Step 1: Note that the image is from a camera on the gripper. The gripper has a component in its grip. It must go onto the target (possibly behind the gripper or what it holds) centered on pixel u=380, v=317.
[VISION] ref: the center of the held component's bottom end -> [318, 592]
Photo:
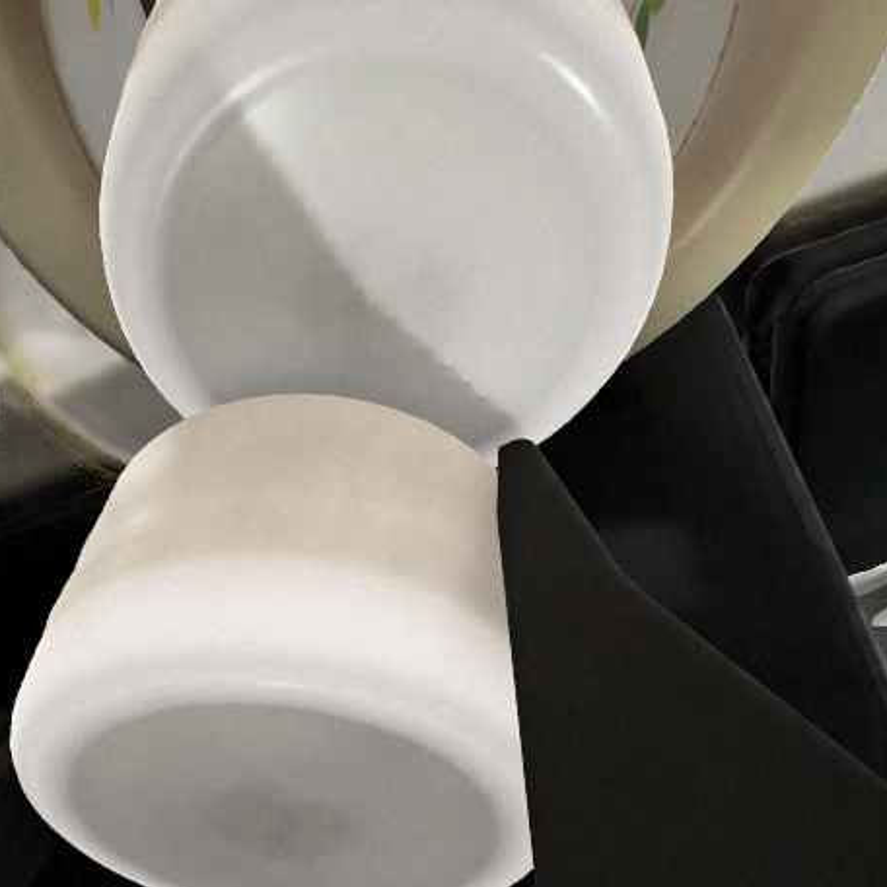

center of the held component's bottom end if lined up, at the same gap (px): [381, 382]
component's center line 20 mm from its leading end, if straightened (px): [311, 742]
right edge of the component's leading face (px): [538, 608]
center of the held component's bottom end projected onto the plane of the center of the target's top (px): [321, 534]
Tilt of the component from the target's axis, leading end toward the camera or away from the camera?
away
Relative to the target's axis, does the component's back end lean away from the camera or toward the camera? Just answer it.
toward
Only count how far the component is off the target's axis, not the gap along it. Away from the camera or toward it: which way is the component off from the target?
away
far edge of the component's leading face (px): [318, 717]
